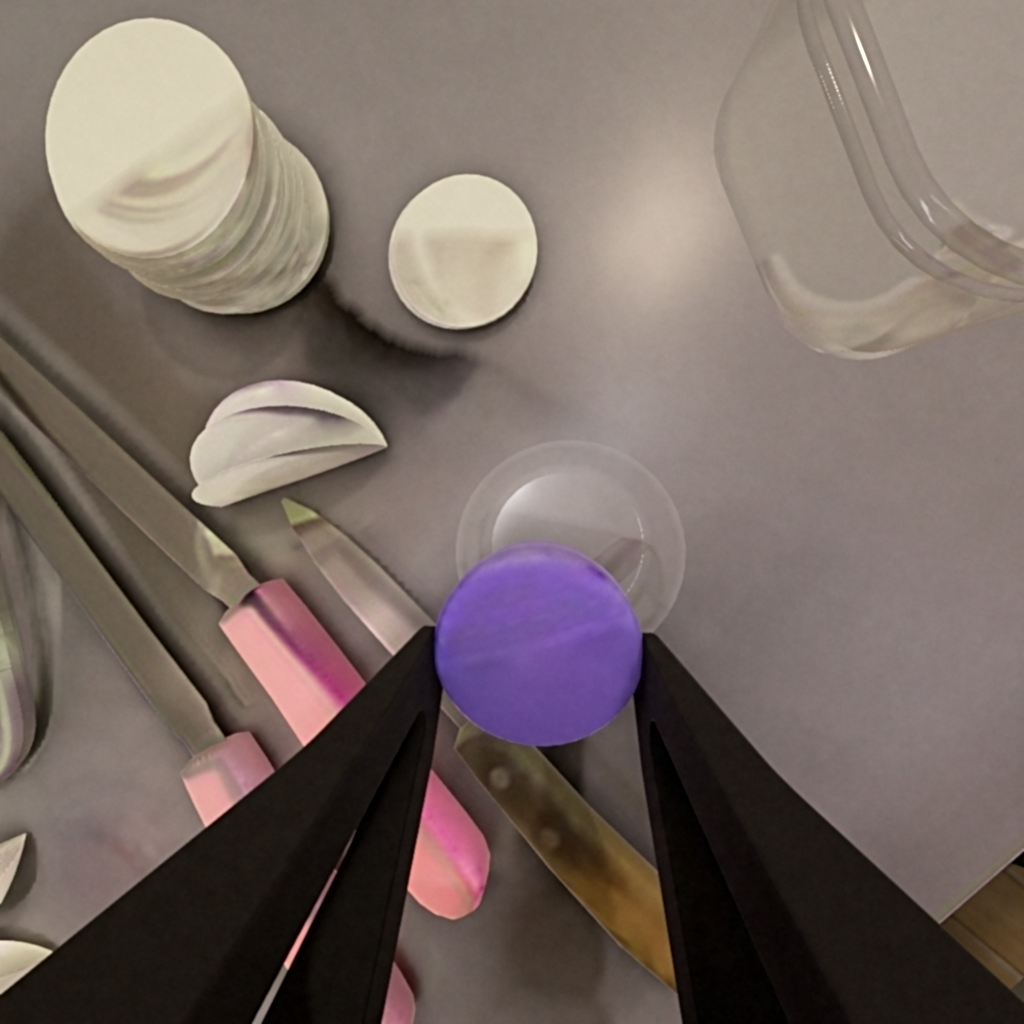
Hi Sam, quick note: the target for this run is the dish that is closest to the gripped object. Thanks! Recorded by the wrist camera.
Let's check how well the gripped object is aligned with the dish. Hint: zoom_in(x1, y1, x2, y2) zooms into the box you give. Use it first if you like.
zoom_in(220, 310, 800, 890)
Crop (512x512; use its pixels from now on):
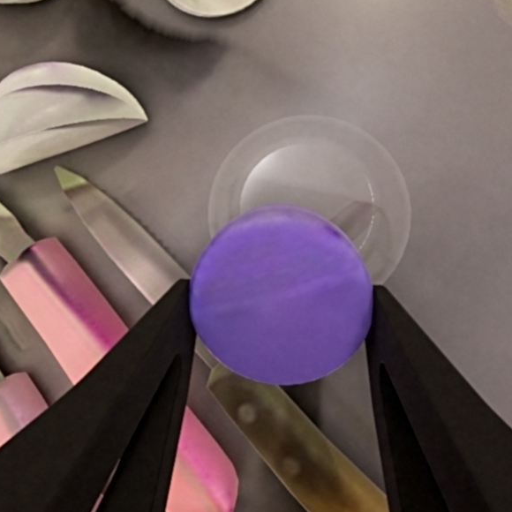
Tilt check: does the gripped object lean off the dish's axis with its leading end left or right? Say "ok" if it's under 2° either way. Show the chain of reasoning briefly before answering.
Leading end at (280, 270)
10 mm back along its center line: (279, 287)
If it were straight, that would be at (279, 284)
The difference has a component of 0.2 px right
At about 4.19 px/mm, that's 0.2 / 4.19 = 0.0 mm
Its back end leans asin(0.0 / 10) = 0° that way
Answer: ok
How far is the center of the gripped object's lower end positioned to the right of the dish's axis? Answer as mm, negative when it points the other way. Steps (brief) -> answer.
Leading end at (280, 270), dish at (307, 216)
Gap along the axis ≈ 12.7 mm
Pushed straight in, it lands at (281, 257)
Its miss has a component of 25.1 px left
Scale that way ≈ 3.34 px/mm
Offset = 25.1 / 3.34 = 7.5 mm
Answer: -7.5
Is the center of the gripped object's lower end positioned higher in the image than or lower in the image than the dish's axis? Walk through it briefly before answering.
Leading end at (280, 270), dish at (307, 216)
Gap along the axis ≈ 12.7 mm
Pushed straight in, it lands at (281, 257)
Its miss has a component of 41.2 px toward the bottom of the picture
Scale that way ≈ 3.28 px/mm
Offset = 41.2 / 3.28 = 12.6 mm
Answer: lower
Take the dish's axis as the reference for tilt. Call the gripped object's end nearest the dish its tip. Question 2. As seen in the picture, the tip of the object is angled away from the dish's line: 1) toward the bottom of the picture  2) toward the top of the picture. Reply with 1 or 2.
2
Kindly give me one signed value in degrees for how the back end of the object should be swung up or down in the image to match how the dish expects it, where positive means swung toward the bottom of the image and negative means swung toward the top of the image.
-5°
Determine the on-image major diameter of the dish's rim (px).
191
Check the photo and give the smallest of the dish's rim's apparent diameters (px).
186
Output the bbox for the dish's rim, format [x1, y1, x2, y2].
[214, 121, 403, 307]
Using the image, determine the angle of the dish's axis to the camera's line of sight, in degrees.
10
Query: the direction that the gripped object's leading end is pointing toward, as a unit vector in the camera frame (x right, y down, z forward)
[0.08, -0.15, 0.99]
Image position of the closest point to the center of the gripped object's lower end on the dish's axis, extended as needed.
(309, 224)
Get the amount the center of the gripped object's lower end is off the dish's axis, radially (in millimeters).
14.6
